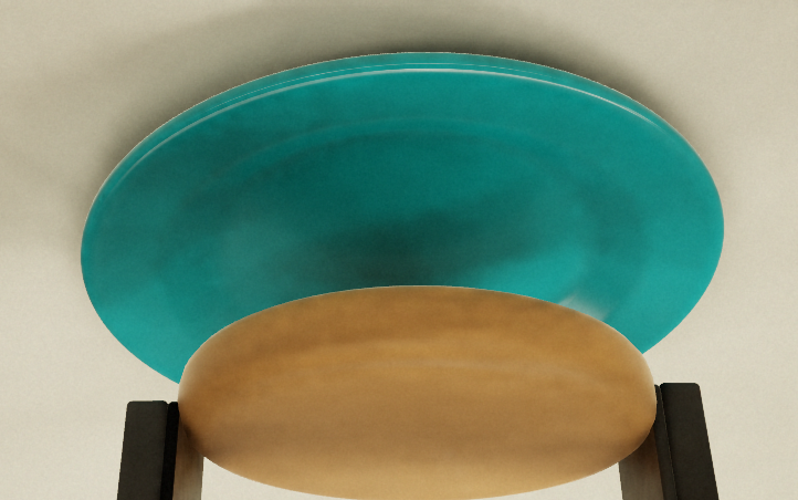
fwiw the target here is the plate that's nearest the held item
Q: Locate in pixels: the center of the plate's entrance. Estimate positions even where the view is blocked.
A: (404, 296)

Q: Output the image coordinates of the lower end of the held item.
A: (413, 380)

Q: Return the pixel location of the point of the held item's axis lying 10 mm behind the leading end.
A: (414, 448)

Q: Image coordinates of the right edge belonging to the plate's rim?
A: (688, 278)

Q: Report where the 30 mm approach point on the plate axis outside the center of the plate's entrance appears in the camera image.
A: (415, 472)

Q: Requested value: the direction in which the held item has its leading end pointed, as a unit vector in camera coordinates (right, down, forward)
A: [0.01, -0.88, 0.48]

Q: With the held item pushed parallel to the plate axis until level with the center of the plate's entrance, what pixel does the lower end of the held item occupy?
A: (406, 273)

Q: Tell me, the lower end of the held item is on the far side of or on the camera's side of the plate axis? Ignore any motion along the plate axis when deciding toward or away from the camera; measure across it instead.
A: camera's side

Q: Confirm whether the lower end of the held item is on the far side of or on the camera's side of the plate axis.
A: camera's side

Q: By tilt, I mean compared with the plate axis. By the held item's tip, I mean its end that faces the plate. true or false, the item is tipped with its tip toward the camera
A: true

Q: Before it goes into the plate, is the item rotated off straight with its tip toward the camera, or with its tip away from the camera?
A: It's rotated with its tip toward the camera.

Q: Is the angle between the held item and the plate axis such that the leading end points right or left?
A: right

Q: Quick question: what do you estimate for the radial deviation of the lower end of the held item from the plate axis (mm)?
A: 6
